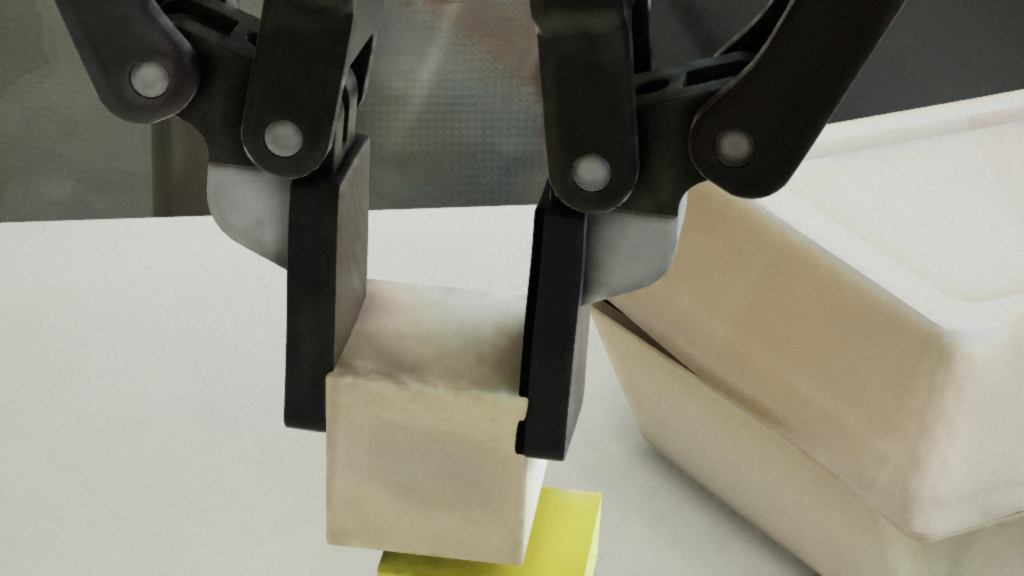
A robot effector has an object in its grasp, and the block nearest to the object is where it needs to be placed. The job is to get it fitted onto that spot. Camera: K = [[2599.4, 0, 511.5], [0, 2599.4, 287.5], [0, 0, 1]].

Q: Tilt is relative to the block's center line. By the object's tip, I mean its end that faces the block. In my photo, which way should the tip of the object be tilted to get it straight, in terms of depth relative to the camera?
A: Toward the camera
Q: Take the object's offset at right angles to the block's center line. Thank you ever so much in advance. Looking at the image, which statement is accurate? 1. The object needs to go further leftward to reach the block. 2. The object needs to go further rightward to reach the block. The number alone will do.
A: 2
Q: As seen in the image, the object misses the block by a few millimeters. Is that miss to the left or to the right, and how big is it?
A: To the left, 8 mm
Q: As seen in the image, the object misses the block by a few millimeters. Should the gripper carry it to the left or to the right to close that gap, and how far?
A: To the right, 8 mm
